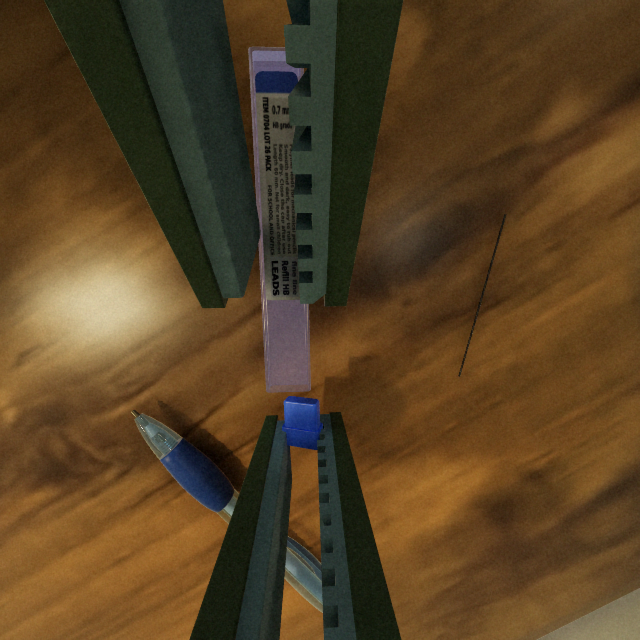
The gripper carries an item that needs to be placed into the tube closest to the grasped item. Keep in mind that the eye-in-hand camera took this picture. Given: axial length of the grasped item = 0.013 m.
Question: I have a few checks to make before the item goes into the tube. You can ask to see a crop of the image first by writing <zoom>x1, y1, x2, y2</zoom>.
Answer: <zoom>240, 350, 350, 460</zoom>
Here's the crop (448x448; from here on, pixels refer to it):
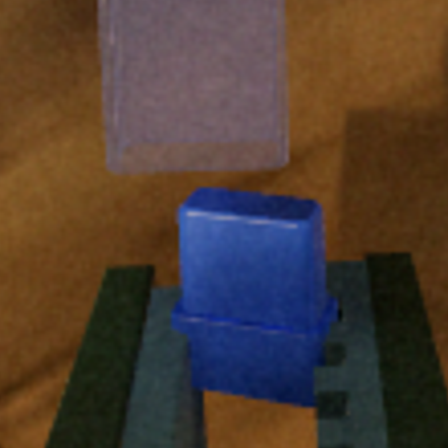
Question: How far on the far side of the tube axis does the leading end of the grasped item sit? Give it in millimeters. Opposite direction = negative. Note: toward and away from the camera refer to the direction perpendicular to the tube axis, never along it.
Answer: 5
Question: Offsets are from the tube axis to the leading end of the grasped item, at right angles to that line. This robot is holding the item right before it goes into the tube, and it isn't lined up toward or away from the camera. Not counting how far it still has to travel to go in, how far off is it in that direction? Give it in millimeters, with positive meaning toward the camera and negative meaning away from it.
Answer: -5 mm
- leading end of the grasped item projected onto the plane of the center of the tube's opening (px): (247, 121)
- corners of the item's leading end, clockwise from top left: (195, 184), (325, 198), (310, 225), (174, 208)
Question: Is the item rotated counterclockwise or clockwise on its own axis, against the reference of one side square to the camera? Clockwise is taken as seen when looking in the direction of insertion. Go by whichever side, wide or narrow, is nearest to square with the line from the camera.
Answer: counterclockwise
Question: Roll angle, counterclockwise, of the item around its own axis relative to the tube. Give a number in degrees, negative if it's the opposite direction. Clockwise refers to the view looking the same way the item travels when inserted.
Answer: 18
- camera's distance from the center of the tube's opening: 6.3 cm
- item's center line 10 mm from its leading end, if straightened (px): (254, 342)
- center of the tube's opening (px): (200, 153)
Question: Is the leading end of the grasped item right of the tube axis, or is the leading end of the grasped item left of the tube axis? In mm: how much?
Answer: right, 3 mm
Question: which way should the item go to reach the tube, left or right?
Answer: left
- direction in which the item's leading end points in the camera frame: [-0.03, -0.99, -0.17]
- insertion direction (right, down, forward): [-0.02, -0.99, -0.16]
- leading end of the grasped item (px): (250, 203)
